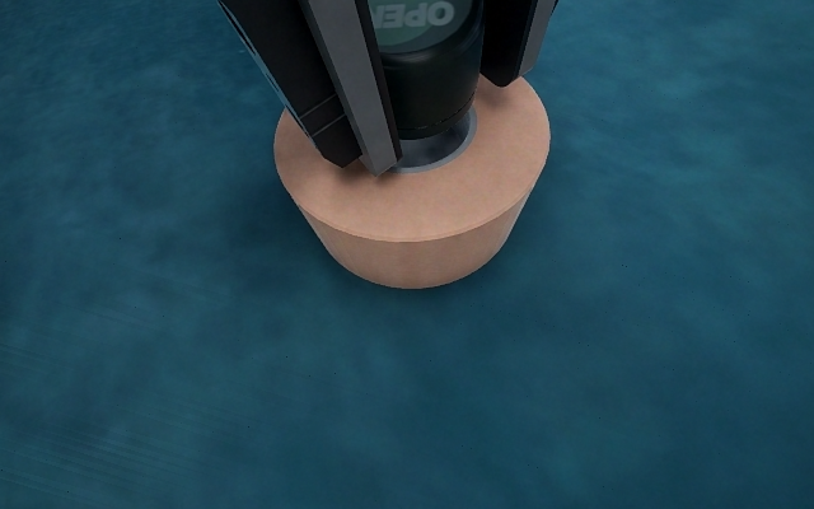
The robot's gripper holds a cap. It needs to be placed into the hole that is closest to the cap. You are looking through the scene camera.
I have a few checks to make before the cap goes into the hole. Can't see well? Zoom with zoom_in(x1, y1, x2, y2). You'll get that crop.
zoom_in(260, 0, 540, 280)
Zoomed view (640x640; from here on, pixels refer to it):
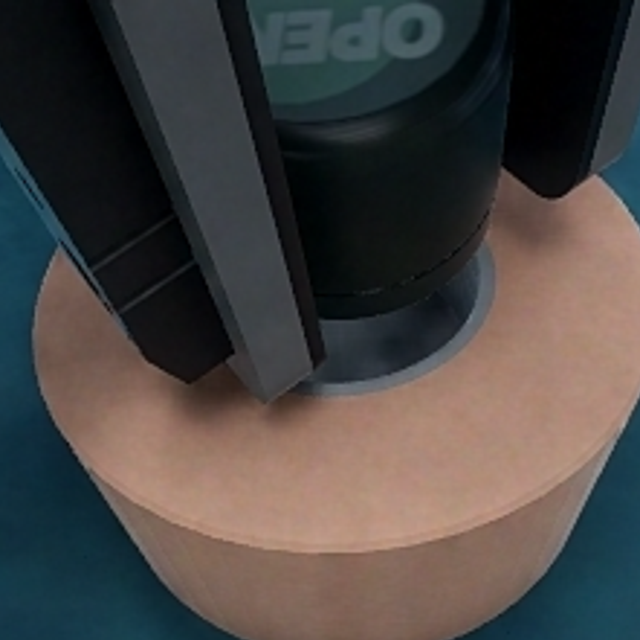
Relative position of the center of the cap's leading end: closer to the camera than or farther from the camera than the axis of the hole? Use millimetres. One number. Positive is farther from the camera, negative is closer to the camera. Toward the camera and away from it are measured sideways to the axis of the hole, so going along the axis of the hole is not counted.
3
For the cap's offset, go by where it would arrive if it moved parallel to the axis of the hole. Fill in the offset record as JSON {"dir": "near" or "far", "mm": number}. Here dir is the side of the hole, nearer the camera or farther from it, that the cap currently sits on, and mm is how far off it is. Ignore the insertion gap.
{"dir": "far", "mm": 3}
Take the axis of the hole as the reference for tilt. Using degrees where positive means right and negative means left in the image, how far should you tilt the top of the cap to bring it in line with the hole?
3°
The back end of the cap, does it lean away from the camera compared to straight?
No
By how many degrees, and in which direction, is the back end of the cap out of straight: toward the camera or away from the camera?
8°, toward the camera
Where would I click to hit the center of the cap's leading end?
(351, 206)
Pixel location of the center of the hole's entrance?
(339, 275)
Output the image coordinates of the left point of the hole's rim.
(201, 285)
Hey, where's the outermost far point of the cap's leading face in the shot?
(345, 104)
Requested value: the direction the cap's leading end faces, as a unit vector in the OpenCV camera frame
[0.11, 0.31, 0.95]
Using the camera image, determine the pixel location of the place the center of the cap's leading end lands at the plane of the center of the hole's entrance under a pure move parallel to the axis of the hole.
(353, 255)
